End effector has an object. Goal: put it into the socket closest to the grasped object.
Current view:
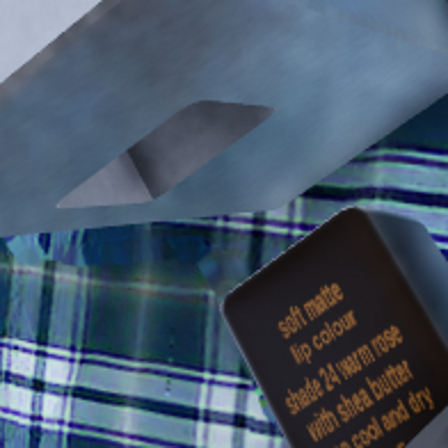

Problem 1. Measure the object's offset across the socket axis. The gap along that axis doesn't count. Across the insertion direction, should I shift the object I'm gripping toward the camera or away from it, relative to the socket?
I should shift it toward the camera.
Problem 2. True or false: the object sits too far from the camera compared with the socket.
True
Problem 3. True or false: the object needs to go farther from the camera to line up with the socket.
False
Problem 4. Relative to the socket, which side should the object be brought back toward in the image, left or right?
Left
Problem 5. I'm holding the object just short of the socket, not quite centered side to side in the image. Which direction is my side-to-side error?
Rightward.
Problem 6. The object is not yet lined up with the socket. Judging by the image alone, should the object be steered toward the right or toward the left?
Toward the left
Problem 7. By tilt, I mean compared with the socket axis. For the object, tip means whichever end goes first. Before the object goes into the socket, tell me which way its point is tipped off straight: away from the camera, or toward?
Away
